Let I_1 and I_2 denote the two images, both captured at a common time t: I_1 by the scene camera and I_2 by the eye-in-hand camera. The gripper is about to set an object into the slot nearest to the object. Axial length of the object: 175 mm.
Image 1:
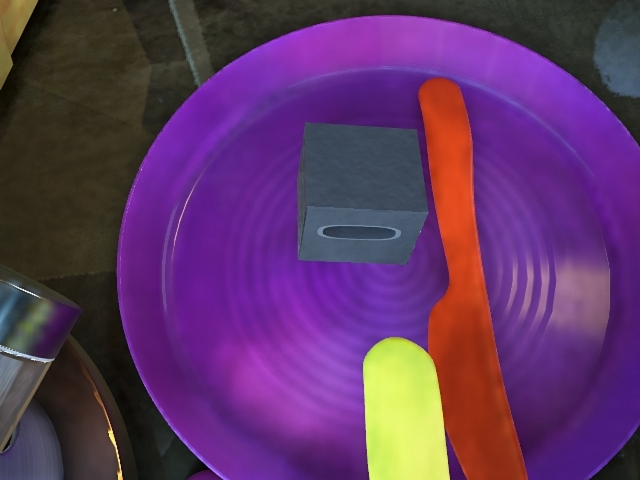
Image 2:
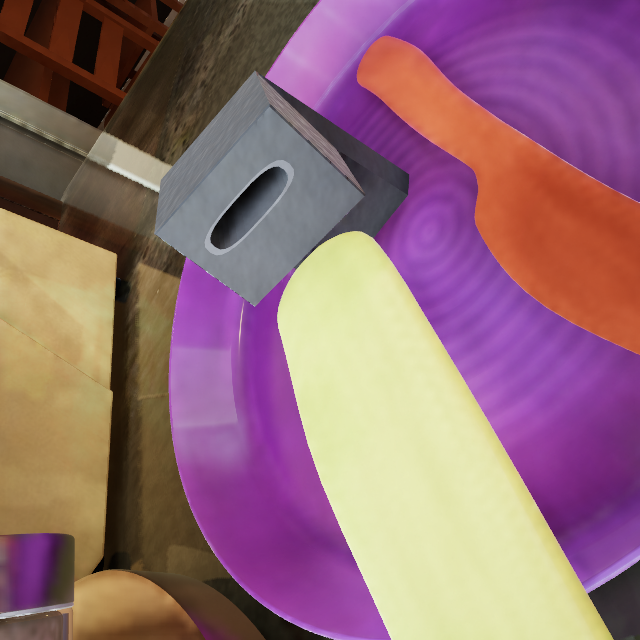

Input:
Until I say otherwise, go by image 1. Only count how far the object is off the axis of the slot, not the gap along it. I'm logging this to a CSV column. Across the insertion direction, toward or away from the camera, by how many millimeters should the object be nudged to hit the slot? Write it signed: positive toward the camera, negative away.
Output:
4

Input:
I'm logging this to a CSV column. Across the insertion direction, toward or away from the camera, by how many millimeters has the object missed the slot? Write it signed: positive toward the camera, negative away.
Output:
-4

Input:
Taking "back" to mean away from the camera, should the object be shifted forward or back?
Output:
forward

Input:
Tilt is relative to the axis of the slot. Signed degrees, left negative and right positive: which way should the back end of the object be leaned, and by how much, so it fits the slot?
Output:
-2°

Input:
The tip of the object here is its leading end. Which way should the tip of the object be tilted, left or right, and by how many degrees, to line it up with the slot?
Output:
Right, 2 degrees

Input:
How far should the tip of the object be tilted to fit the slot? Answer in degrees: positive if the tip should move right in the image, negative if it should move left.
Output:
+2°

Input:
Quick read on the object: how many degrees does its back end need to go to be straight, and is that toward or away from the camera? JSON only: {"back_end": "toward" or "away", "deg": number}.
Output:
{"back_end": "toward", "deg": 3}

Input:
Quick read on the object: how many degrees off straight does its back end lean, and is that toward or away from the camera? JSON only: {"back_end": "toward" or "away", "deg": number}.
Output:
{"back_end": "away", "deg": 3}

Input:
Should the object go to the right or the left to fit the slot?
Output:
It should go to the left.

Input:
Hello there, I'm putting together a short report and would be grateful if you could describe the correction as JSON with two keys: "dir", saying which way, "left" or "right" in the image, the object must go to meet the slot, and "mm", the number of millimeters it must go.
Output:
{"dir": "left", "mm": 7}
